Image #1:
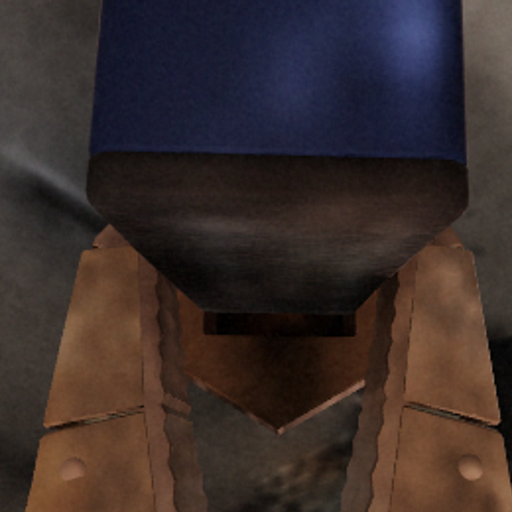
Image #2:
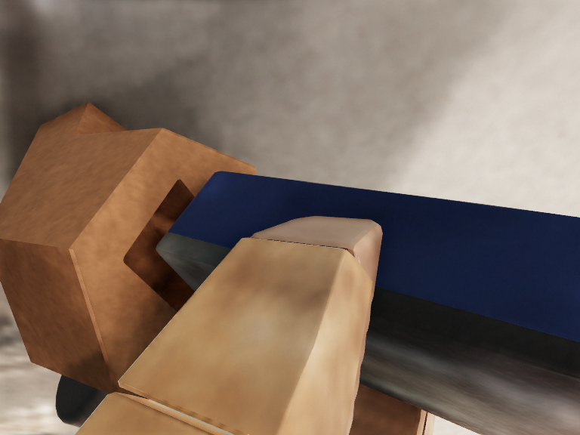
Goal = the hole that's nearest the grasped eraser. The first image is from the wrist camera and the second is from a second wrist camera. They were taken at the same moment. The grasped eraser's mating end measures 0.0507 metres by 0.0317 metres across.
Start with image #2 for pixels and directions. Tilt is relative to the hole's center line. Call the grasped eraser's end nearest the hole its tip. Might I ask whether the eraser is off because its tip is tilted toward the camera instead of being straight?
No
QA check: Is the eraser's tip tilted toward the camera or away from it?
The tip is tilted 3.2° away from the camera.
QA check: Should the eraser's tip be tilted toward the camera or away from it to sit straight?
The tip should be tilted 3.2° toward the camera.
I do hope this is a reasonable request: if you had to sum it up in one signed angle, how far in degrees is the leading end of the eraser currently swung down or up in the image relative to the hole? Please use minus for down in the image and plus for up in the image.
+6.5°
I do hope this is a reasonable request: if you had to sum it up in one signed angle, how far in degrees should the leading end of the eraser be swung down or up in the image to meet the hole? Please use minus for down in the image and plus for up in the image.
-6.5°
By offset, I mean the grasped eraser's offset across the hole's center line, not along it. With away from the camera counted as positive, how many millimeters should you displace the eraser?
-2 mm
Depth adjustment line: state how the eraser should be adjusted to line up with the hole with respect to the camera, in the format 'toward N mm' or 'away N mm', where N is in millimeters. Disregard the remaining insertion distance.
toward 2 mm
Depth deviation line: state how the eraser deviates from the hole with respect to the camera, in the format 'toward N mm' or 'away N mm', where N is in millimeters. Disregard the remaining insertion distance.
away 2 mm
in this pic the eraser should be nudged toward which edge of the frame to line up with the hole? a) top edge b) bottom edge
b
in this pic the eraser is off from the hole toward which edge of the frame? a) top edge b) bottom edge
a
